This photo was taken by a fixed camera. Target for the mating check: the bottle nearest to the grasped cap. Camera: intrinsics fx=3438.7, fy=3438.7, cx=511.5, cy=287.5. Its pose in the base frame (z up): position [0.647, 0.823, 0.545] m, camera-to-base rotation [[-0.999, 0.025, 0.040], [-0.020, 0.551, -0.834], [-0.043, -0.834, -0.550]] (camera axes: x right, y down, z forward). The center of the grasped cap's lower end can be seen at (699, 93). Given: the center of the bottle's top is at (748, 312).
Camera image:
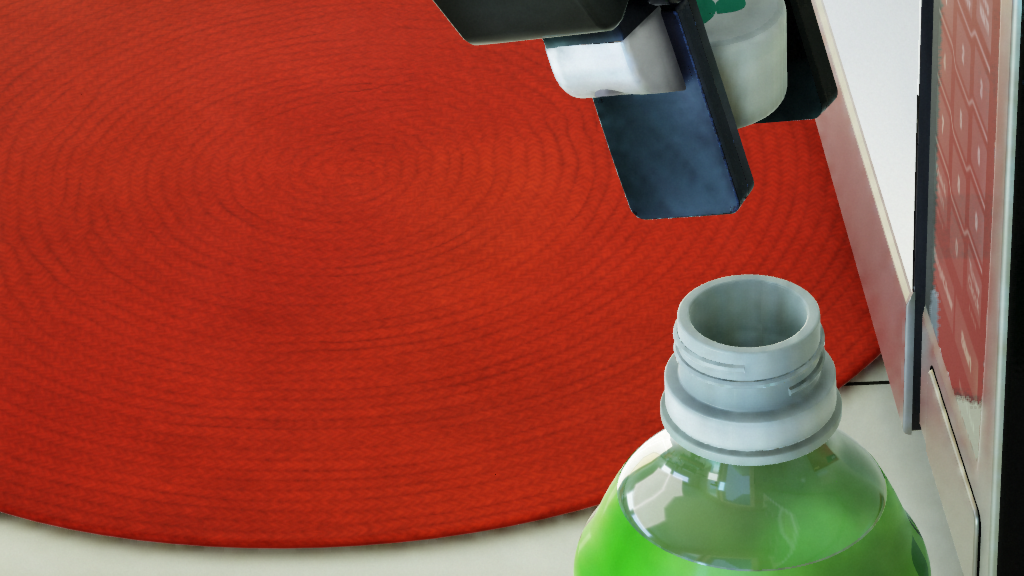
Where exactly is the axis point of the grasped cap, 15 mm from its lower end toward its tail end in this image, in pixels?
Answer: (697, 15)
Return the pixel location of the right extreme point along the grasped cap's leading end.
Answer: (787, 91)
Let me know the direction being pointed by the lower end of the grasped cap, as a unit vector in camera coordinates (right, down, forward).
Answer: [0.04, 0.84, 0.55]
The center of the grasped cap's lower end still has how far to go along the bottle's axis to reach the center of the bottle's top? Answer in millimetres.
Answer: 43.2 mm
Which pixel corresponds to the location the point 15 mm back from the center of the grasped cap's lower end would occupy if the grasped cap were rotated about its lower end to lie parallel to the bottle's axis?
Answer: (698, 15)
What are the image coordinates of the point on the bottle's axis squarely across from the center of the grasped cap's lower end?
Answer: (747, 100)
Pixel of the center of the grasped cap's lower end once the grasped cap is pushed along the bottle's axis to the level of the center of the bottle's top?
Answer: (702, 304)
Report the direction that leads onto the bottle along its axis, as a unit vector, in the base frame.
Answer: [0.00, 0.00, -1.00]
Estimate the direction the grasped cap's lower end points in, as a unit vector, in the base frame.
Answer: [0.00, 0.00, -1.00]
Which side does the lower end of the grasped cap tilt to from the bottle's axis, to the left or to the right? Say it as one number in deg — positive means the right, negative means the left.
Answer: 0
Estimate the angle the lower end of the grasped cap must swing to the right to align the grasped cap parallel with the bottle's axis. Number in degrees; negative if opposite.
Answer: 0
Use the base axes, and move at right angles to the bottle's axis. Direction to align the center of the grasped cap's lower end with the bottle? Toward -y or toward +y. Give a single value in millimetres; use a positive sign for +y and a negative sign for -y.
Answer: 3.1
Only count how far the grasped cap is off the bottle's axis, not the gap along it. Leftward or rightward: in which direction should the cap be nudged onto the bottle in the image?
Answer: Rightward
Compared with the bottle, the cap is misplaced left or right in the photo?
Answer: Left
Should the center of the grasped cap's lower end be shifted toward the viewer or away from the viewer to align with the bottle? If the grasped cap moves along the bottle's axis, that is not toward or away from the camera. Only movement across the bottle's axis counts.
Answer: Toward
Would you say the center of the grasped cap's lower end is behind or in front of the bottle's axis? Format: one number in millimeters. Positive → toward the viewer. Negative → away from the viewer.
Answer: -2.8
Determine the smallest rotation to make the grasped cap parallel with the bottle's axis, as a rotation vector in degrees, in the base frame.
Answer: [0, 0, 0]
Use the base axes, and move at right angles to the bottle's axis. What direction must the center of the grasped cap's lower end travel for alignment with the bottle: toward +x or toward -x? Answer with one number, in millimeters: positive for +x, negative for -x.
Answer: -8.1
